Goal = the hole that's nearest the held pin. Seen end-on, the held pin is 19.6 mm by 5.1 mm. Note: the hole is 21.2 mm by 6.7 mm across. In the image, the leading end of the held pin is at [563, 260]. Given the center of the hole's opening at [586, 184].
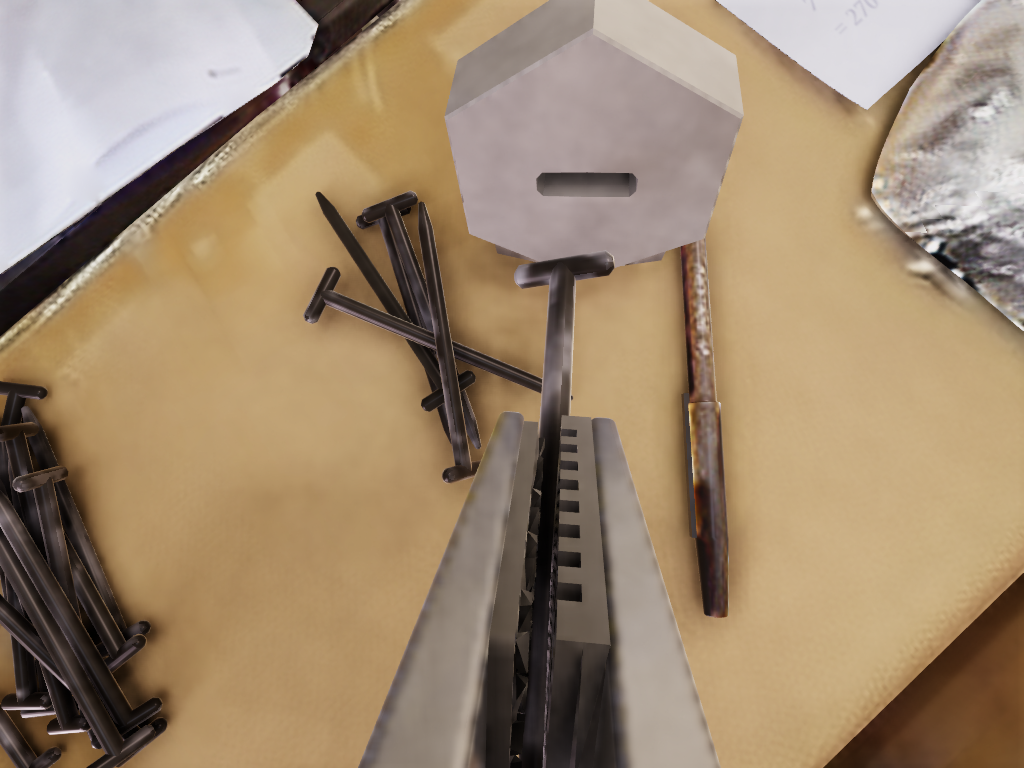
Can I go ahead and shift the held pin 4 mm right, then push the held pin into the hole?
No. Twist the held pin 15.7° clockwise, as seen from its rear end. Then make that move, and slide it straight in.

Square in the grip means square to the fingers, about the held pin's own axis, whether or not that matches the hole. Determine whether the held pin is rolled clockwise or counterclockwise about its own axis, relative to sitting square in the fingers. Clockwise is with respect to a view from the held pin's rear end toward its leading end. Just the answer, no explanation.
counterclockwise
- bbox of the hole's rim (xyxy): [536, 172, 637, 197]
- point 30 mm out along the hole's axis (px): [579, 299]
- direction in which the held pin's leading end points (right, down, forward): [0.09, -0.88, 0.46]
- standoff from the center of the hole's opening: 21 mm
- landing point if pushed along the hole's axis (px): [569, 184]
